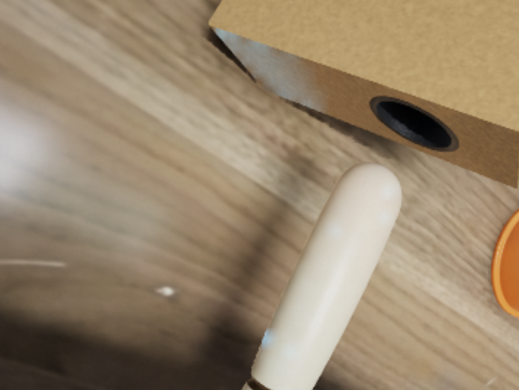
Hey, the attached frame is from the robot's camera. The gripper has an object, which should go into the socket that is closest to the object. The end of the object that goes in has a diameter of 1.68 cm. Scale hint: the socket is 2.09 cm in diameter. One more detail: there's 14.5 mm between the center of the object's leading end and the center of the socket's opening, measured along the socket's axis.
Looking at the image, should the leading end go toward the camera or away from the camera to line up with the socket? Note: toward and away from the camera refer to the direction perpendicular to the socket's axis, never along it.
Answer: away

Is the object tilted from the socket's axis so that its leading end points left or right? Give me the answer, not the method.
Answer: left

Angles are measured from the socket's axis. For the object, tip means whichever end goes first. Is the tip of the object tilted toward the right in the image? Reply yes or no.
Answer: no
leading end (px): (382, 166)
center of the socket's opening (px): (413, 125)
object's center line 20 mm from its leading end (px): (345, 243)
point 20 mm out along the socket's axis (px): (376, 194)
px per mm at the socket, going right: 4.0
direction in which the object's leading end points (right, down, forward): [0.43, -0.89, 0.14]
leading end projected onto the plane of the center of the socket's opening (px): (410, 114)
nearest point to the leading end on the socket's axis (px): (386, 175)
